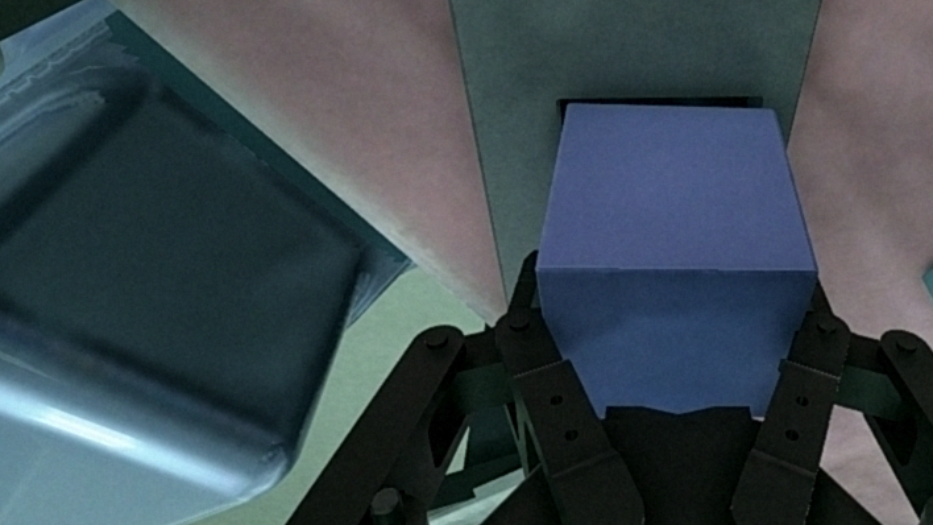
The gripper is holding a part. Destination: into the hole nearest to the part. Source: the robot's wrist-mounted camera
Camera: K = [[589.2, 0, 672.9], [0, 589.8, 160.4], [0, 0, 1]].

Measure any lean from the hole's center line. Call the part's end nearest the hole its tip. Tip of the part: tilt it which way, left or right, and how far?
5° to the left
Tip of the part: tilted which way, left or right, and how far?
5° to the right
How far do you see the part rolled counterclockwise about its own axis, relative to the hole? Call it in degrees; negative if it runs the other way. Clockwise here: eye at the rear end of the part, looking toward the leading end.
+1
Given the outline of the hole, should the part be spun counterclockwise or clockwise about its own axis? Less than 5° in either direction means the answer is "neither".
neither
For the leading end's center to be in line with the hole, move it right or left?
left
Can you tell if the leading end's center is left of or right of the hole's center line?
right
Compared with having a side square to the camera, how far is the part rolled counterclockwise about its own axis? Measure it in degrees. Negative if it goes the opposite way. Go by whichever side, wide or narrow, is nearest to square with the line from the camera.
-4
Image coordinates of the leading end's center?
(667, 186)
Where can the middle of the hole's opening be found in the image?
(657, 181)
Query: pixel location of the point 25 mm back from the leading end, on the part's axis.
(668, 238)
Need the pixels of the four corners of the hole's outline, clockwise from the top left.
(555, 98), (764, 96), (735, 244), (567, 252)
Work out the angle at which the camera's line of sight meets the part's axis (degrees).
43
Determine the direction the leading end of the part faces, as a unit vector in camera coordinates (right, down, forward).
[-0.03, -0.64, 0.76]
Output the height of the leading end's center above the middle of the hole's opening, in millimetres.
4
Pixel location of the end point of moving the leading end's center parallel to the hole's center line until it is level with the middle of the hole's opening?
(666, 180)
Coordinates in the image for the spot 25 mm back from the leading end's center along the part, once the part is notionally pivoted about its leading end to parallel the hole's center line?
(675, 238)
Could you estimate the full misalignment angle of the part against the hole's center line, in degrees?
5
